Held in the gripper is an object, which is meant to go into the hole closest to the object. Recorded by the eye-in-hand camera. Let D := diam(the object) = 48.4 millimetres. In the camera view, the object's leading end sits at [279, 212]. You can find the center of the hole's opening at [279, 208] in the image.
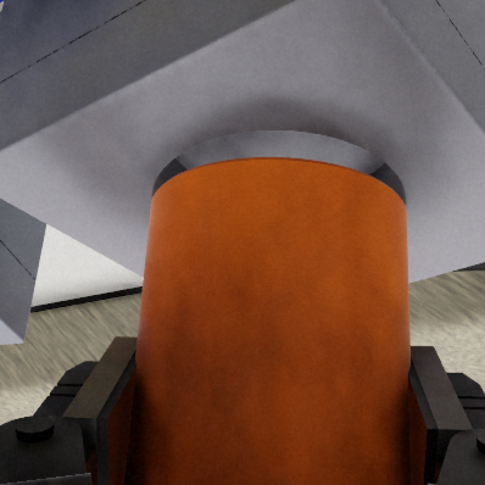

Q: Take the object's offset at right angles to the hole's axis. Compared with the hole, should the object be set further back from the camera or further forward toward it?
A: Further back
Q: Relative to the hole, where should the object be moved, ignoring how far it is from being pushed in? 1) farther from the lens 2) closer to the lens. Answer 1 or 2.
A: 1
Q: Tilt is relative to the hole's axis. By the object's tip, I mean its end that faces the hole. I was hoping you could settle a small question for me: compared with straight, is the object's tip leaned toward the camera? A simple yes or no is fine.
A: Yes
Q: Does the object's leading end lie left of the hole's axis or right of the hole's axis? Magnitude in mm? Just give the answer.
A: 0.0 mm
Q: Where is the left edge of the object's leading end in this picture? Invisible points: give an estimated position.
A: [152, 208]
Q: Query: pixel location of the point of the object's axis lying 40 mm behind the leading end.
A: [271, 426]
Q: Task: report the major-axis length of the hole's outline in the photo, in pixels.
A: 254 px
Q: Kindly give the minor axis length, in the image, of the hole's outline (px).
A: 136 px
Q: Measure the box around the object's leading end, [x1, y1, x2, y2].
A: [151, 155, 406, 255]
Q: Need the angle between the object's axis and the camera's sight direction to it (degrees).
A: 67.2°
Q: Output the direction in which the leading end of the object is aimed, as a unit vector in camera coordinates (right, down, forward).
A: [0.03, -0.93, 0.38]
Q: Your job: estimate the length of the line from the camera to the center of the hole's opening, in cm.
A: 17.0 cm
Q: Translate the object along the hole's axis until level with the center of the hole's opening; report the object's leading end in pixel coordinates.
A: [279, 177]
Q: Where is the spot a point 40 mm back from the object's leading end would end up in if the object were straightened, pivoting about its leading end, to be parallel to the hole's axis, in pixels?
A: [275, 417]
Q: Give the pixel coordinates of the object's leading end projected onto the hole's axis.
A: [278, 243]
